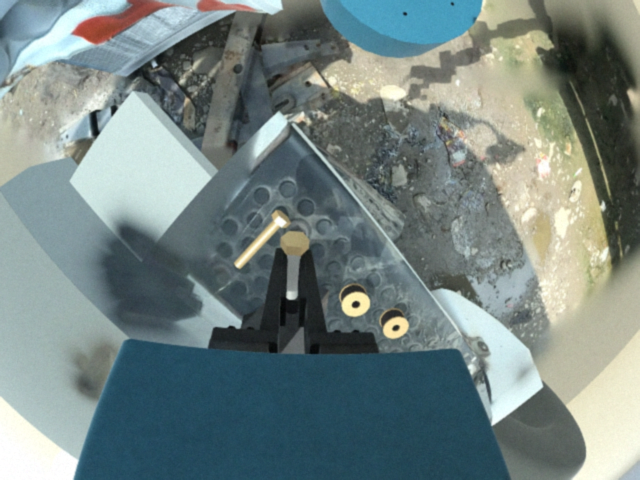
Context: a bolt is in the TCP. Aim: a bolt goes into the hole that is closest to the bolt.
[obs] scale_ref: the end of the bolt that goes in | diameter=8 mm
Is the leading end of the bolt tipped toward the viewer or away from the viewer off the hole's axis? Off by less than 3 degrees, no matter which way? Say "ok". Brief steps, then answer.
If it were straight, the bolt would be seen about 42° from end-on
It's seen about 42° from end-on
Its rear end leans 42 - 42 = 0°
Final answer: ok

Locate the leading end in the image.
(291, 295)

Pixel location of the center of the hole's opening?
(292, 306)

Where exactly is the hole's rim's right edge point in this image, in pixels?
(301, 307)

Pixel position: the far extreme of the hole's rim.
(292, 299)

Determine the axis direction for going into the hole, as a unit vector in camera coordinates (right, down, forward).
[-0.09, 0.79, 0.61]

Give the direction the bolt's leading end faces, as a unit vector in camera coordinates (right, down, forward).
[-0.10, 0.79, 0.60]

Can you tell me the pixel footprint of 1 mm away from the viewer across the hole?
1.1

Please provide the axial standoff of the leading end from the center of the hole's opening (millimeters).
13.5 mm

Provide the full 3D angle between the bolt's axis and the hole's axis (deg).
1 degree
